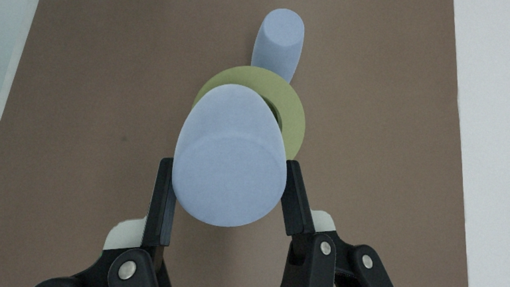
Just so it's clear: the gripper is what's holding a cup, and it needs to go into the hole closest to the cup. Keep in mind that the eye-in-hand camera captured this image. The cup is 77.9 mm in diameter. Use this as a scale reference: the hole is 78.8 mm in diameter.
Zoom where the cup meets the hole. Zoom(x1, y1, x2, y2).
zoom(130, 30, 330, 230)
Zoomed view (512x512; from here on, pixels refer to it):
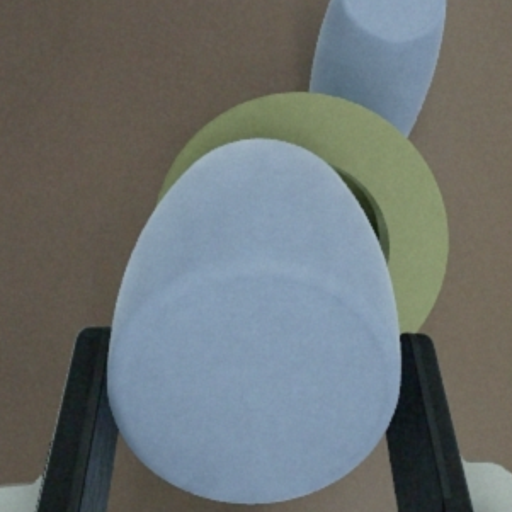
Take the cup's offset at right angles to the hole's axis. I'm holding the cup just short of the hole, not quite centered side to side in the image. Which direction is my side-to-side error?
Leftward.
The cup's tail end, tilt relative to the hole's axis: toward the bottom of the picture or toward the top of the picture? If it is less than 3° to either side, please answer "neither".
down
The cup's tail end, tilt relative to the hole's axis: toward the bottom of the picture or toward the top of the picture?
down
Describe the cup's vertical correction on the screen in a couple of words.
Move it down
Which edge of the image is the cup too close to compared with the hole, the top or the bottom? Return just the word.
top
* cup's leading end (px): [264, 241]
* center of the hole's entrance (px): [300, 251]
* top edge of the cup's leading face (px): [260, 138]
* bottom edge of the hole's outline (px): [301, 335]
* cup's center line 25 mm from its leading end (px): [263, 260]
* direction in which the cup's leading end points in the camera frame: [-0.11, -0.38, 0.92]
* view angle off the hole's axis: 9°
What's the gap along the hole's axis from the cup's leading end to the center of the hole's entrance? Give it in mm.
Hard to tell from nearly end-on: about 2 to 23 mm. A look from the side would settle it.
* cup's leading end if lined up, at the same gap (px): [298, 258]
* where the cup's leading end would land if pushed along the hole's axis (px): [269, 236]
